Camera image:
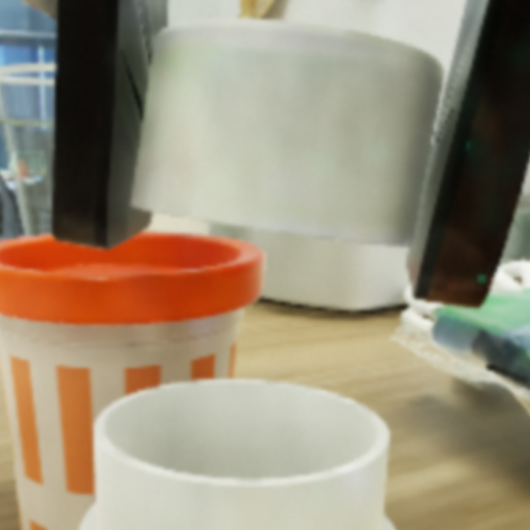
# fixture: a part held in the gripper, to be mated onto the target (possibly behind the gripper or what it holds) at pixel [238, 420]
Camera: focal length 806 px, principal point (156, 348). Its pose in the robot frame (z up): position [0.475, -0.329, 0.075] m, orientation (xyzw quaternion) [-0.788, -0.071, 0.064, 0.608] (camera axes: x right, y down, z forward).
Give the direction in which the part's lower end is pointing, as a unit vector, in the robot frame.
[-0.14, -0.08, -0.99]

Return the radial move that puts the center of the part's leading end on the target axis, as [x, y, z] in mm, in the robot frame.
[-1.6, -17.9, 0.0]

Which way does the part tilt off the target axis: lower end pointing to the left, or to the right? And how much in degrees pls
8° left

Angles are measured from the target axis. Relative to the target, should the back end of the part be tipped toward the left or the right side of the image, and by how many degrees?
Toward the left side, 8 degrees

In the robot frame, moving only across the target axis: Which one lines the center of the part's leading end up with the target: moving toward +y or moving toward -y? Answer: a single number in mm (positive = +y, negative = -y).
-17.9

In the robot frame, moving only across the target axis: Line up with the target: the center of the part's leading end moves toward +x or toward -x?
-x

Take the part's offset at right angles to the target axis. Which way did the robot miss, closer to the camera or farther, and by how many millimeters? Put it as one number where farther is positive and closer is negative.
+17.8 mm

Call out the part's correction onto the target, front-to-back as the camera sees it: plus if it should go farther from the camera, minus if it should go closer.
-17.8 mm

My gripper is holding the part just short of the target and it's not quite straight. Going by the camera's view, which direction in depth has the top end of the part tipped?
Away from the camera
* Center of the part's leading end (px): (268, 226)
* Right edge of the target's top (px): (389, 424)
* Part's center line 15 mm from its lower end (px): (290, 93)
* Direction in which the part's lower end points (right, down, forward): [-0.14, 0.97, 0.20]
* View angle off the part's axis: 88°
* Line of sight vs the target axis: 70°
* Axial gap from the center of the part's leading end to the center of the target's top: 17.8 mm
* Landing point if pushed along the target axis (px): (265, 371)
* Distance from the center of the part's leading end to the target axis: 18.0 mm
